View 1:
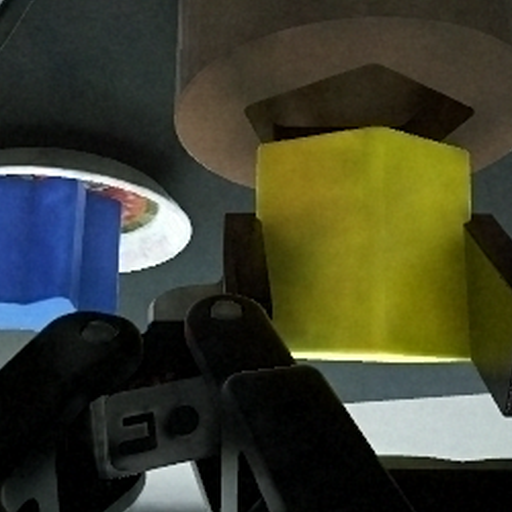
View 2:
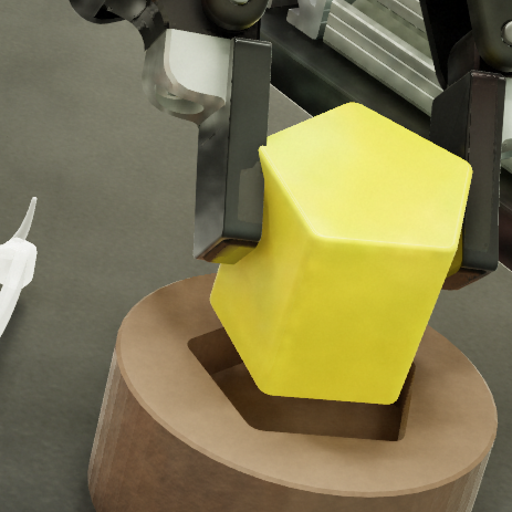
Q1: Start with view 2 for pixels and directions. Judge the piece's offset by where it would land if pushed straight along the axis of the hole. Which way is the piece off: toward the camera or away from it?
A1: Away from the camera, 2.3 mm.
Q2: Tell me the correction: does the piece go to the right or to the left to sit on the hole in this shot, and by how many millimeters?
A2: To the right, 0.7 millimeters
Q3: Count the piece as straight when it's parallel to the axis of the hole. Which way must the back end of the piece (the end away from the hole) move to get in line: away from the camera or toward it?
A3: Away from the camera
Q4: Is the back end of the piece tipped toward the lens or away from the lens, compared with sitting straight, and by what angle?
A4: Toward the lens, 12°
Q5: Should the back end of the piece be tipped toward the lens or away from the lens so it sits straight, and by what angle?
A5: Away from the lens, 12°
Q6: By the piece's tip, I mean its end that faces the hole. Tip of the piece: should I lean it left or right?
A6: Right.
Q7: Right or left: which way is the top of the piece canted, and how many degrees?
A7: Right, 3 degrees
